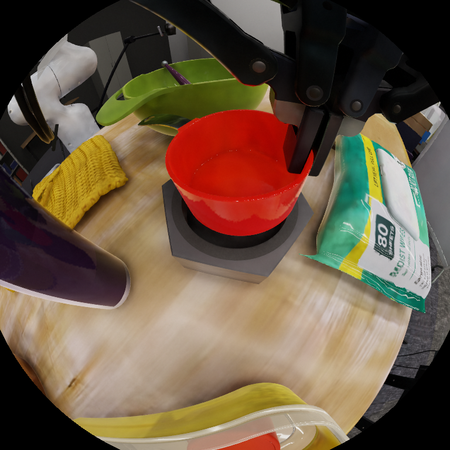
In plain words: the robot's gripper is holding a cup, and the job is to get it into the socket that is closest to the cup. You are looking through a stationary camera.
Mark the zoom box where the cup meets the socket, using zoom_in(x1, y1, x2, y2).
zoom_in(140, 120, 350, 330)
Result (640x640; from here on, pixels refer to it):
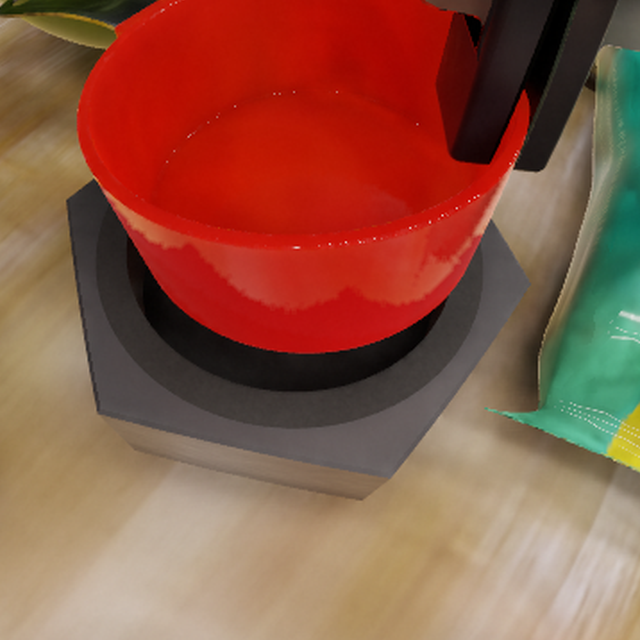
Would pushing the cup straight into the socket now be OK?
No. Swing the cup's rear end 5 degrees to the right, pivoting on its leading end. Move the cup 3.0 mm to the left. Then push it straight in.
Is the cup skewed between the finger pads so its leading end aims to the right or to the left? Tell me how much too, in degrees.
3 degrees right
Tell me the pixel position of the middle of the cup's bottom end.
(308, 199)
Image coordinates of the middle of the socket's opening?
(291, 232)
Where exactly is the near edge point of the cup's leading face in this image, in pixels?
(296, 356)
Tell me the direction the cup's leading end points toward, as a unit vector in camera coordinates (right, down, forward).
[0.11, 0.45, 0.89]
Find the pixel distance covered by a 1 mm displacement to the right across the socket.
4.3
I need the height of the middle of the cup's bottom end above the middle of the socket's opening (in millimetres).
14.3
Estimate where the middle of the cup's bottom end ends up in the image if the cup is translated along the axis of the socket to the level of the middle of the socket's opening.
(304, 239)
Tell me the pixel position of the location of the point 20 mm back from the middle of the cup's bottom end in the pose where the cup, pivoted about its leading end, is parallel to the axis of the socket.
(314, 128)
